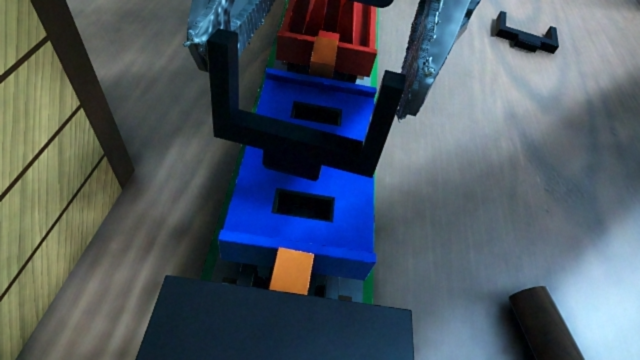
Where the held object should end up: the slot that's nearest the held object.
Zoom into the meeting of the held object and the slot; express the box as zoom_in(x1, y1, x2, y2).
zoom_in(160, 40, 390, 270)
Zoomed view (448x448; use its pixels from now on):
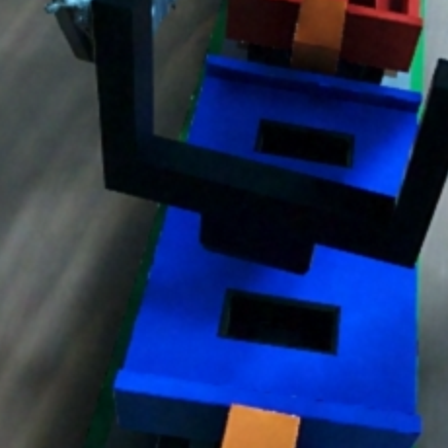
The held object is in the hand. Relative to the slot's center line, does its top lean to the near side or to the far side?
far side
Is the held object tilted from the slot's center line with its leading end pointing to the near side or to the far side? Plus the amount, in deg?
near side, 7°
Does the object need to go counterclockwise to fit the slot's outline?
Yes
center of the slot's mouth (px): (280, 321)
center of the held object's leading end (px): (258, 251)
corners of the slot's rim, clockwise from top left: (230, 292), (335, 309), (332, 350), (222, 333)
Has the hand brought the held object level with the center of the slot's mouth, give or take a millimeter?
no
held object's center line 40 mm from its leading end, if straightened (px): (283, 73)
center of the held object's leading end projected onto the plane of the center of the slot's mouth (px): (249, 311)
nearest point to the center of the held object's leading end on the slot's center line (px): (292, 262)
